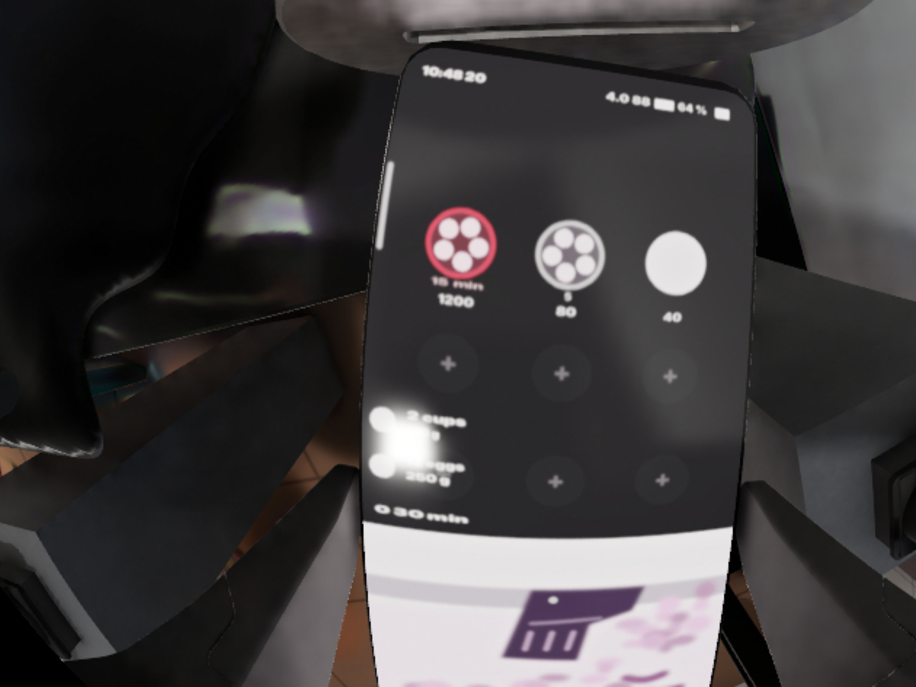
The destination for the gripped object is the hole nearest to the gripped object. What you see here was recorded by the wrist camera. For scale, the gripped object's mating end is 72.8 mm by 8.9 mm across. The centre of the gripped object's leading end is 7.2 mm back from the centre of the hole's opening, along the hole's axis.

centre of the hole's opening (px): (585, 29)
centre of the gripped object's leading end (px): (588, 63)
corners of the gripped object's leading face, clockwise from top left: (429, 31), (741, 81), (726, 93), (433, 48)
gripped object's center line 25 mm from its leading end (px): (576, 185)
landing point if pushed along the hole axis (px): (585, 29)

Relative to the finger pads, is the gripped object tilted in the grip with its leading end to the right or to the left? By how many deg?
0°

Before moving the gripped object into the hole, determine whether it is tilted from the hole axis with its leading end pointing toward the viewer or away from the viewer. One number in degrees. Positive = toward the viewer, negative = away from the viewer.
-13

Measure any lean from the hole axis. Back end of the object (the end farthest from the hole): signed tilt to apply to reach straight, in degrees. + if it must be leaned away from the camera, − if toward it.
13°

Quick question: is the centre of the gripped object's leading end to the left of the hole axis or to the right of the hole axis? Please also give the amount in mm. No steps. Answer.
0 mm

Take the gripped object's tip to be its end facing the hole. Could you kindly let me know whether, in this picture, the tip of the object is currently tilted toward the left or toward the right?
The tip is tilted toward the right.

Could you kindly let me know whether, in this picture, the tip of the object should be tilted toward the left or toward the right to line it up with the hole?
The tip should be tilted toward the left.

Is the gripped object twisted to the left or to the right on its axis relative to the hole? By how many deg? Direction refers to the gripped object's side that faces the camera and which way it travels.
1° right

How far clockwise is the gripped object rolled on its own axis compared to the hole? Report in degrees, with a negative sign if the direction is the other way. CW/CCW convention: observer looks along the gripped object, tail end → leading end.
1
